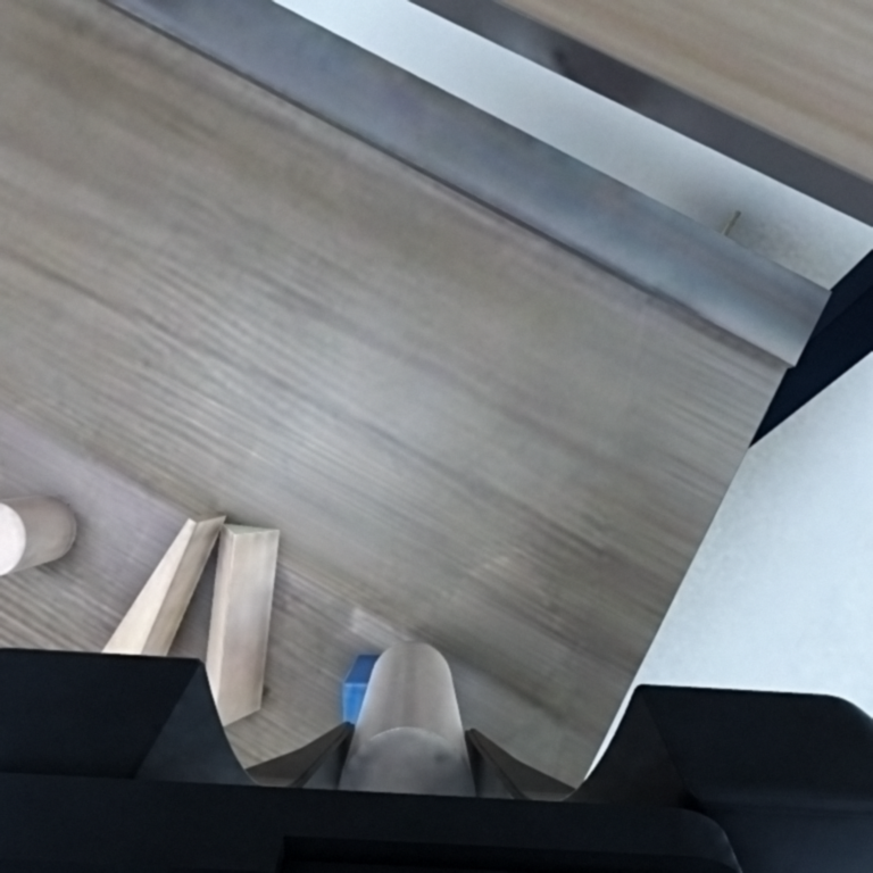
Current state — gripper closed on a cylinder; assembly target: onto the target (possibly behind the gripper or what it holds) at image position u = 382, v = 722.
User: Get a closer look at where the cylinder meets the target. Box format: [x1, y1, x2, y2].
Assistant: [200, 383, 690, 873]
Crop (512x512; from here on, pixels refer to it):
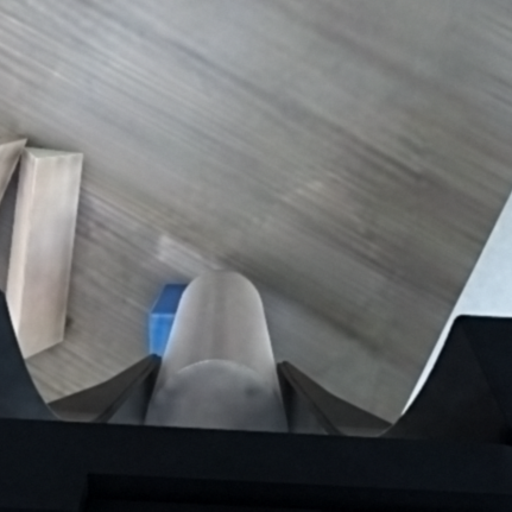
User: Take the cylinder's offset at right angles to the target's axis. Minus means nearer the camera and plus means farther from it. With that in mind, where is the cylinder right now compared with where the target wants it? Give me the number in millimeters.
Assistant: -18.8 mm
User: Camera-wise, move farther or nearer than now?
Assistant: Farther
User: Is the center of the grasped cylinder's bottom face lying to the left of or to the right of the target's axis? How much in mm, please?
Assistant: Right, 6.6 mm
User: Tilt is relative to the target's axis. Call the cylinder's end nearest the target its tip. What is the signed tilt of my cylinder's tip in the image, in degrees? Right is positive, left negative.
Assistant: -3°
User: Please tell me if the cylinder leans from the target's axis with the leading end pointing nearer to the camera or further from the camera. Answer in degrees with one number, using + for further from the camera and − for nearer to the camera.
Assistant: 8
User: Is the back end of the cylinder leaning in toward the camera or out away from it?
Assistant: toward
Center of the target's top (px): [190, 354]
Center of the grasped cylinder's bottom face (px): [220, 313]
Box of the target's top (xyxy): [148, 312, 232, 397]
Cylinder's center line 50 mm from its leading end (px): [218, 366]
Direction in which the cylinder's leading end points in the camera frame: [-0.03, 0.14, 0.99]
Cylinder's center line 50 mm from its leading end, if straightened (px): [203, 389]
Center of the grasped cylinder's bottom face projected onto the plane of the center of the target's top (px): [221, 307]
